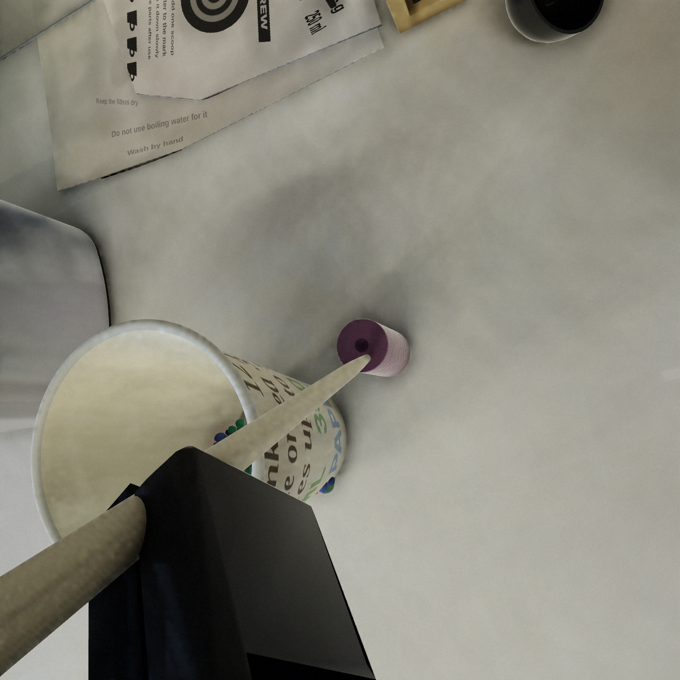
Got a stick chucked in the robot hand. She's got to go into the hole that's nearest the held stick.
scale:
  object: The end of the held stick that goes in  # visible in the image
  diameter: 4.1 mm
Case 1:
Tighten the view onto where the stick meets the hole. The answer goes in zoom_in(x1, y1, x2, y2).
zoom_in(310, 300, 410, 400)
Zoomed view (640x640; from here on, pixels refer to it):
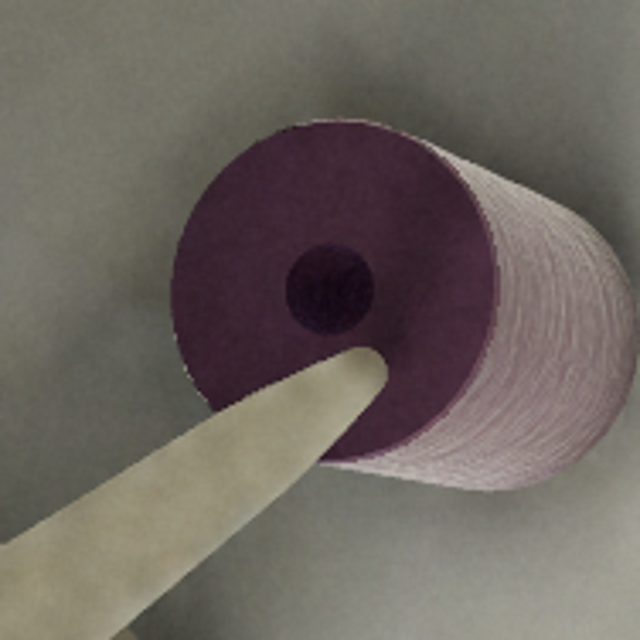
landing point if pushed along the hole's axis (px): (377,376)
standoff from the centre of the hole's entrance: 3.2 mm
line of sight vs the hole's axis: 20°
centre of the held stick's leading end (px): (362,372)
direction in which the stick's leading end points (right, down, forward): [0.17, -0.06, 0.98]
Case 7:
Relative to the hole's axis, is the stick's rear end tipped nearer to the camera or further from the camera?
nearer
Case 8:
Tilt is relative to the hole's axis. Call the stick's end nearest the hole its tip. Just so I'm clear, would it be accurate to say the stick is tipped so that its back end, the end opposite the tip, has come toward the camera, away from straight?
Yes
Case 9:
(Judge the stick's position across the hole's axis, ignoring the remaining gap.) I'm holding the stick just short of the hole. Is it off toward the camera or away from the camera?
It's off toward the camera.
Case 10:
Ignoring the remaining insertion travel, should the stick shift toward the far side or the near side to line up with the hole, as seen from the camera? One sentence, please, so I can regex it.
It should shift toward the far side.
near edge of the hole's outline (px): (372,301)
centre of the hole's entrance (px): (329,289)
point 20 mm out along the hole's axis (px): (221,256)
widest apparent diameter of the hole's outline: 94 px
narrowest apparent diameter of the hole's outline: 88 px
